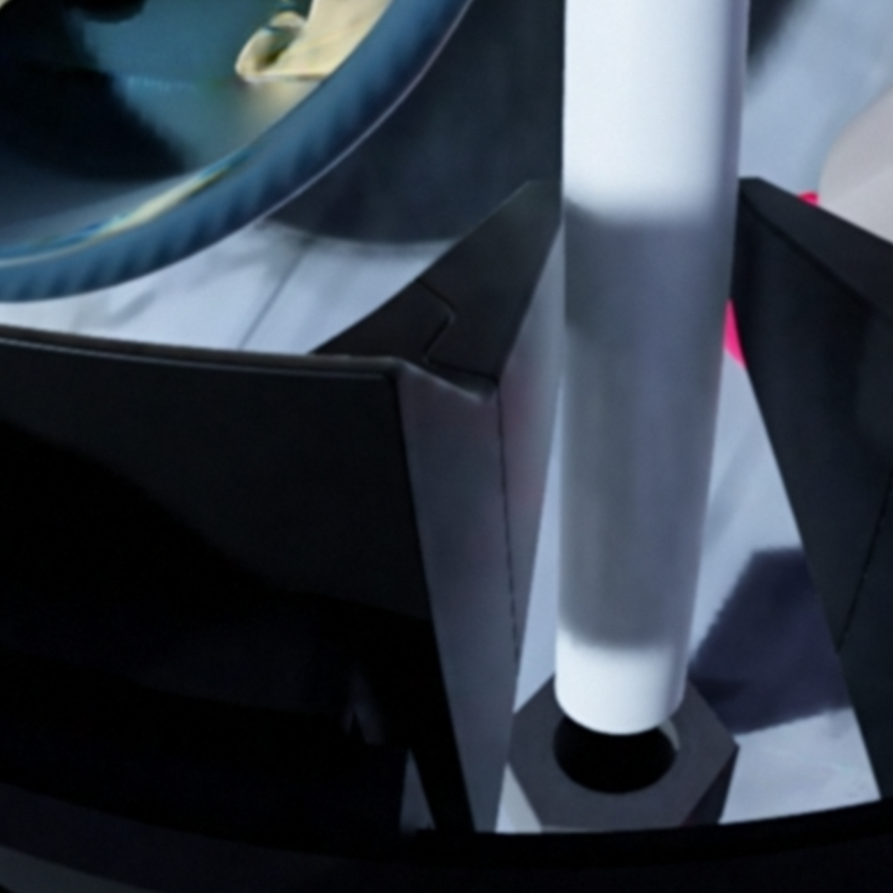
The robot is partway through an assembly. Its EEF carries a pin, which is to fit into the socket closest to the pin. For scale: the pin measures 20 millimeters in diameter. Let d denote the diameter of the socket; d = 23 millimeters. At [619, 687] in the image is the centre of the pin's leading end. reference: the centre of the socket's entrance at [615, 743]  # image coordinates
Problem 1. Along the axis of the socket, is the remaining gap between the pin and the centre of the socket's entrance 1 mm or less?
no

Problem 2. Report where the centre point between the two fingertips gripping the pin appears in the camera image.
[630, 221]

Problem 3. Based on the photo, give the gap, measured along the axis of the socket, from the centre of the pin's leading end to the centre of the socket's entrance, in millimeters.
29.4

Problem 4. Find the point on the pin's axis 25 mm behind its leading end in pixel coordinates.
[627, 583]

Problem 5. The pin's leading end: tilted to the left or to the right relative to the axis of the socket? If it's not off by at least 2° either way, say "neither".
neither

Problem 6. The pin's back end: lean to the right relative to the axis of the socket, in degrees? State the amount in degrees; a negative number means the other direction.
1

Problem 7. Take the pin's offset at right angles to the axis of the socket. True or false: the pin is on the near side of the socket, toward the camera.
True

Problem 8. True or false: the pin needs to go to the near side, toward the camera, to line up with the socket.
False

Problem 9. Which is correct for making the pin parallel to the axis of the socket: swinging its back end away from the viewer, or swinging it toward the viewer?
toward

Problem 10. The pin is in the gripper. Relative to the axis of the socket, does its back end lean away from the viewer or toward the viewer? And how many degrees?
6° away

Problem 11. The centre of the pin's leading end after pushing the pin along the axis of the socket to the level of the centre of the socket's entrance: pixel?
[616, 769]
